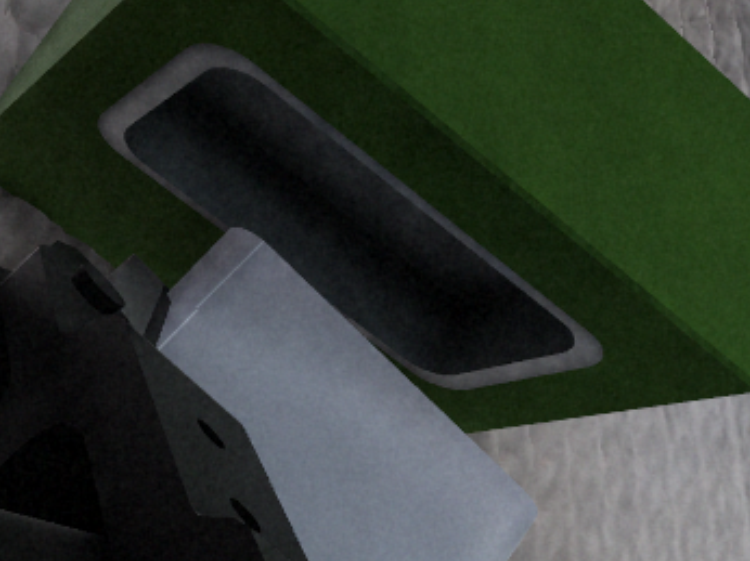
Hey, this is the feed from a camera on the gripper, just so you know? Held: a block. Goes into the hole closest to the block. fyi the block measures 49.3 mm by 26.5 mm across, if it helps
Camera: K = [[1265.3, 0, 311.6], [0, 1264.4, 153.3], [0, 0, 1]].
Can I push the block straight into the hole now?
No. Swing the block's back end 14 degrees right, pivoting on its leading end. Twist it 12 degrees clockwise, as seen from its back end. Shift the block 9 mm left and 17 mm closer to the camera. Then push it straight in.

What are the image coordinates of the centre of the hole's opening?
(343, 239)

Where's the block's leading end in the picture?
(353, 389)

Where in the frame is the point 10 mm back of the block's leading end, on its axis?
(304, 449)

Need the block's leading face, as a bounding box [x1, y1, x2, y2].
[183, 217, 551, 537]

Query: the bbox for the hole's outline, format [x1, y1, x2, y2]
[111, 55, 592, 379]

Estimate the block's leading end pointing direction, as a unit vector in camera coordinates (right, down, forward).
[0.61, -0.63, 0.49]

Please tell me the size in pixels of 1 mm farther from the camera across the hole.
4.0

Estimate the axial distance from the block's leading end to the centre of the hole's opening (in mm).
9 mm

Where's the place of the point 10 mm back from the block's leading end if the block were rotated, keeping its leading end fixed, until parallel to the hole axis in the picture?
(320, 460)

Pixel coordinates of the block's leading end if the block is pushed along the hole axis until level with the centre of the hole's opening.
(381, 328)
